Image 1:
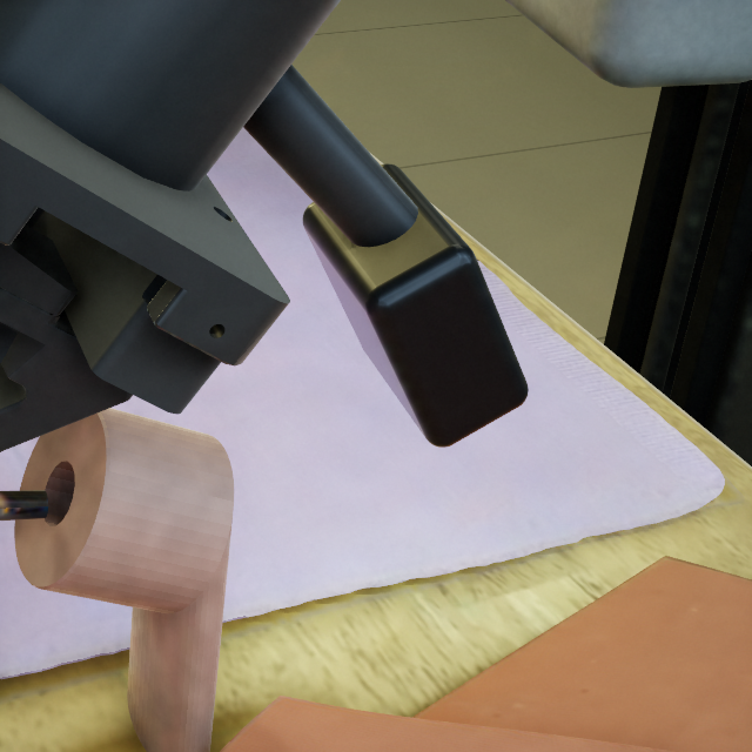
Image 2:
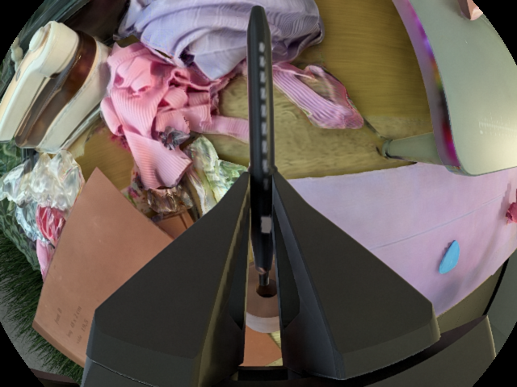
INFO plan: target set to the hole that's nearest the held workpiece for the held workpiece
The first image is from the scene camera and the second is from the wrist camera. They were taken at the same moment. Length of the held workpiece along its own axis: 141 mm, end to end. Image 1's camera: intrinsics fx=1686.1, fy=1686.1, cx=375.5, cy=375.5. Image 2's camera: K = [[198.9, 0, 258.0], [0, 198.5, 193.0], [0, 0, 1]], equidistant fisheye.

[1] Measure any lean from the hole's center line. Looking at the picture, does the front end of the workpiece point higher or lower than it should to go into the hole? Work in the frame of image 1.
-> higher
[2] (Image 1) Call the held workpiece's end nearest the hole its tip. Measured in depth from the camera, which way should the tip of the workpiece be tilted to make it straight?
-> Away from the camera
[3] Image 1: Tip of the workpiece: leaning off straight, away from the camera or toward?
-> Toward
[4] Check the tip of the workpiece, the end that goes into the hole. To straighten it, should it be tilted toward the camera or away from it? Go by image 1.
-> Away from it
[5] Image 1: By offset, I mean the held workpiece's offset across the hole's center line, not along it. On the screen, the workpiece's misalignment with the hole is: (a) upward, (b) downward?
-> (b) downward
